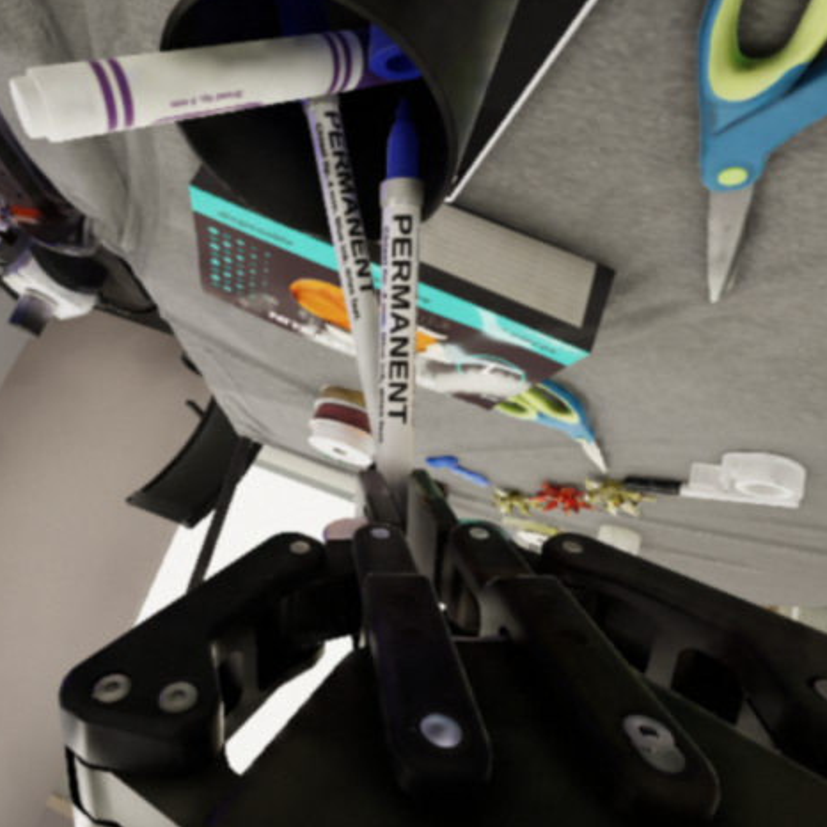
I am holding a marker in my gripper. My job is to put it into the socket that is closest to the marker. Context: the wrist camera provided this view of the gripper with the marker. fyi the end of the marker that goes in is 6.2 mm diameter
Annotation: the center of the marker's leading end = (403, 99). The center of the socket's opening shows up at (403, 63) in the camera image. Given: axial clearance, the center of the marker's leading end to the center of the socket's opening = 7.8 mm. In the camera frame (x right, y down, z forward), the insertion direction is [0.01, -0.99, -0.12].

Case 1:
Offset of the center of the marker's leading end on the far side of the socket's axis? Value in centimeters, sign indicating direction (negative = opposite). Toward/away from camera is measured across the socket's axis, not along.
+0.32
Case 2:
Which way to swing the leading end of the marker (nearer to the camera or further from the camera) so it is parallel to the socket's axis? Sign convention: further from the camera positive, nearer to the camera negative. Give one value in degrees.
-1
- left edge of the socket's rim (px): (386, 65)
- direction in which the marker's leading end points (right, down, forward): [0.01, -1.00, -0.10]
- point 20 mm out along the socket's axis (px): (401, 141)
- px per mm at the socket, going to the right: 3.7
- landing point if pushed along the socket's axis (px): (404, 69)
